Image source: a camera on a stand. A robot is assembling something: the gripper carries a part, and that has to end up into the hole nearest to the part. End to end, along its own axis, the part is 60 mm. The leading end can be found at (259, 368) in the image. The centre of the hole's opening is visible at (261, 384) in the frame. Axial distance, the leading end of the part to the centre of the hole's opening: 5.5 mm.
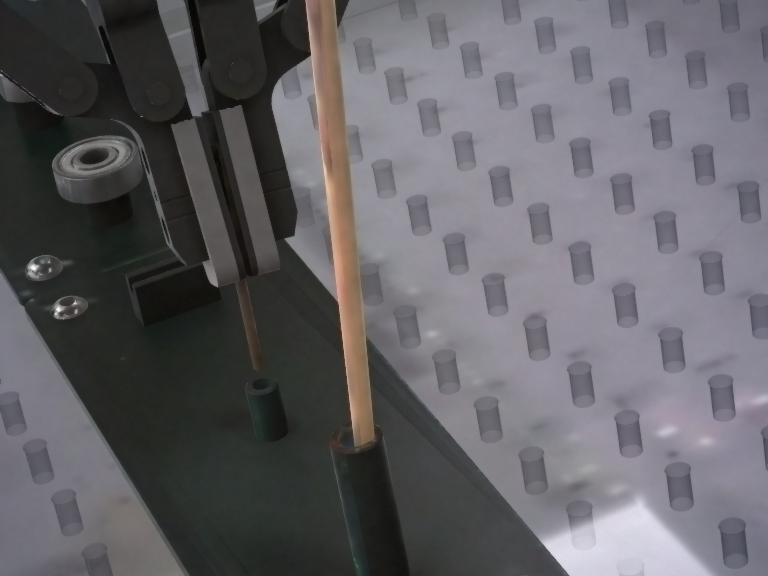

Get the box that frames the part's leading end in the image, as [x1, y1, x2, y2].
[253, 365, 264, 371]
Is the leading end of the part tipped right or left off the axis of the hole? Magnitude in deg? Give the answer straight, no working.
0°
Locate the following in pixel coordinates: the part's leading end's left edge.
(253, 369)
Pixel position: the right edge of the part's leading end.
(264, 367)
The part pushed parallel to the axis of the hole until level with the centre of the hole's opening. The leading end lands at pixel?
(263, 387)
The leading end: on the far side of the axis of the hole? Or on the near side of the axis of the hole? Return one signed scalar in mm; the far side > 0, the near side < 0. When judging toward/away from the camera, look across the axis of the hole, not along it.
-2
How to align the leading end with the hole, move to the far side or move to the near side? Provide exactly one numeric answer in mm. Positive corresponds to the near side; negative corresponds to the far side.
-2
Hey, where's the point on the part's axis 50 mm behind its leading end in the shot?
(220, 184)
